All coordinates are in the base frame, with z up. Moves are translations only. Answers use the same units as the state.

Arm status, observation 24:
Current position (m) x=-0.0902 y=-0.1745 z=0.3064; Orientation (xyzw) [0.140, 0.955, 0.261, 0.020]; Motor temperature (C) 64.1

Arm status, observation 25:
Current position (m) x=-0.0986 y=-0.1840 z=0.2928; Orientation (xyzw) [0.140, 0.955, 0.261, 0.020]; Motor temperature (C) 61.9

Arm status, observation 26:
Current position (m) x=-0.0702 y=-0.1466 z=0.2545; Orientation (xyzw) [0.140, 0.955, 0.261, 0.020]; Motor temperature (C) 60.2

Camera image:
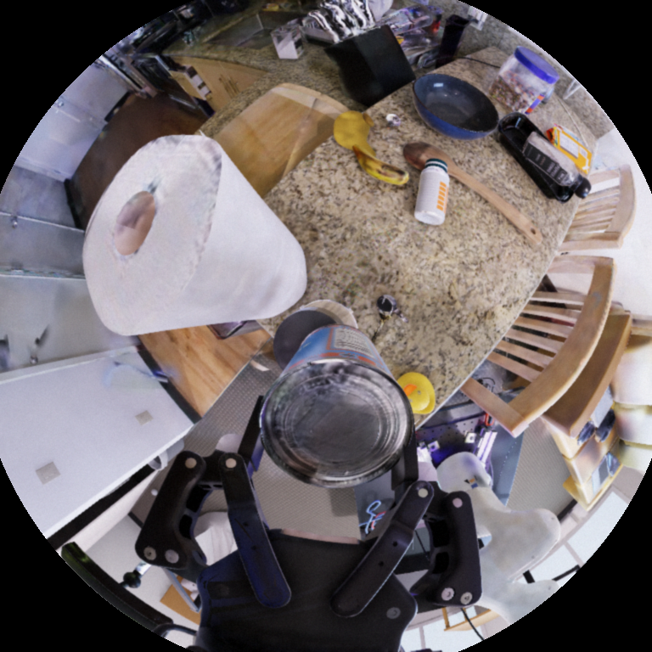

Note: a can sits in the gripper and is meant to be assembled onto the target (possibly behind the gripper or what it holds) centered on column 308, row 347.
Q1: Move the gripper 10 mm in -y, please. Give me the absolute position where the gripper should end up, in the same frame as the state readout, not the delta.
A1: x=-0.0702 y=-0.1566 z=0.2545

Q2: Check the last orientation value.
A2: [0.140, 0.955, 0.261, 0.020]

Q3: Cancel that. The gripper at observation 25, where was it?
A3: x=-0.0986 y=-0.1840 z=0.2928
